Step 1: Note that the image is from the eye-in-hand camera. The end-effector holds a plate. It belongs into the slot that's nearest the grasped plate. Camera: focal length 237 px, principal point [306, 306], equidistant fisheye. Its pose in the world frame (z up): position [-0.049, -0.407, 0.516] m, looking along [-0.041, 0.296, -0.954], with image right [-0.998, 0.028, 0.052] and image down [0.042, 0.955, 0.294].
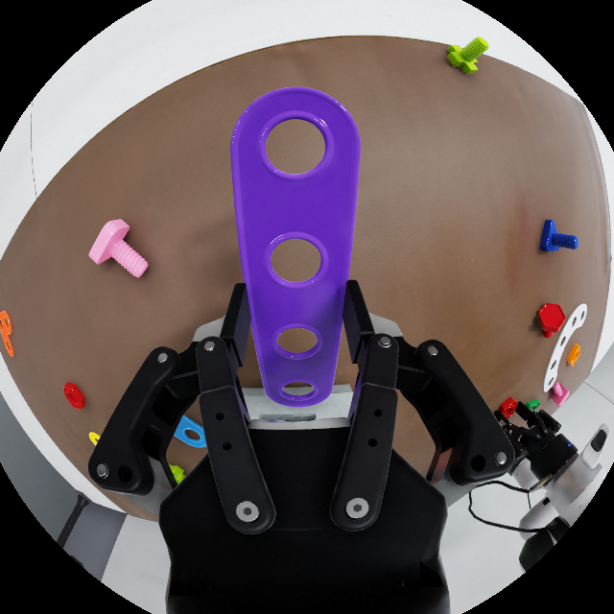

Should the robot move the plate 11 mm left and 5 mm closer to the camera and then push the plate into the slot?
No. Swing the plate's tail end 4° closer to the camera, pivoting on its leading end. Then make that move, and push it straight in.
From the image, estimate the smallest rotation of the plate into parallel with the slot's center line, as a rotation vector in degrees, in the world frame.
[-4, 1, 1]
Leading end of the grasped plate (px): [298, 405]
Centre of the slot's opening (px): [287, 418]
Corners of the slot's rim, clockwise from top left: [258, 414], [315, 413], [316, 420], [258, 422]
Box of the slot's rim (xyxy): [258, 413, 316, 422]
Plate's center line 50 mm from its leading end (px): [298, 369]
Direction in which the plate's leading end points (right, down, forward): [-0.02, 0.80, 0.60]
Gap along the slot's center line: 11 mm
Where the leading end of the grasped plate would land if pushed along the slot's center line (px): [299, 410]
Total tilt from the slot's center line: 5°
